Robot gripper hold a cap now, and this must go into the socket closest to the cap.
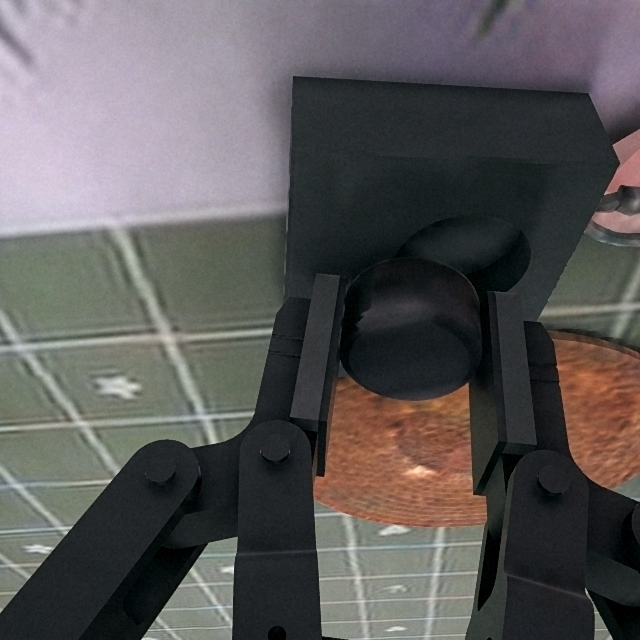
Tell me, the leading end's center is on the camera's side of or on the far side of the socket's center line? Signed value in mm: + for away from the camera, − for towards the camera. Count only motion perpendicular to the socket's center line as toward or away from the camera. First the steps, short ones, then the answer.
Leading end at (411, 302), socket at (460, 265)
Gap along the axis ≈ 7.3 mm
Pushed straight in, it lands at (408, 278)
Its miss has a component of 3.4 px away from the camera
Scale that way ≈ 2.89 px/mm
Offset = 3.4 / 2.89 = 1.2 mm
So: 1.2
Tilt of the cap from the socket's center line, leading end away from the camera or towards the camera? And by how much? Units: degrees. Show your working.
Leading end at (411, 302)
10 mm back along its center line: (409, 335)
If it were straight, that would be at (416, 337)
The difference has a component of 2.9 px towards the camera
At about 2.76 px/mm, that's 2.9 / 2.76 = 1.1 mm
Its tail end leans asin(1.1 / 10) = 6° that way, so its leading end points away from the camera
So: Away, 6°
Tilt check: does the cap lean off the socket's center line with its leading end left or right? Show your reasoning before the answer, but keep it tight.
Leading end at (411, 302)
10 mm back along its center line: (409, 335)
If it were straight, that would be at (416, 337)
The difference has a component of 5.5 px left
At about 4.68 px/mm, that's 5.5 / 4.68 = 1.2 mm
Its tail end leans asin(1.2 / 10) = 7° that way, so its leading end points right
So: Right
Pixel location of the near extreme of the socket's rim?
(455, 216)
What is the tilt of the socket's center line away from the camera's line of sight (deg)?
48°
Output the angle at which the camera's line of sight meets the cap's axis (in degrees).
45°
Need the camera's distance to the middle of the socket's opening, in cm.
15.6 cm
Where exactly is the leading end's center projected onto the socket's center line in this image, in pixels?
(465, 289)
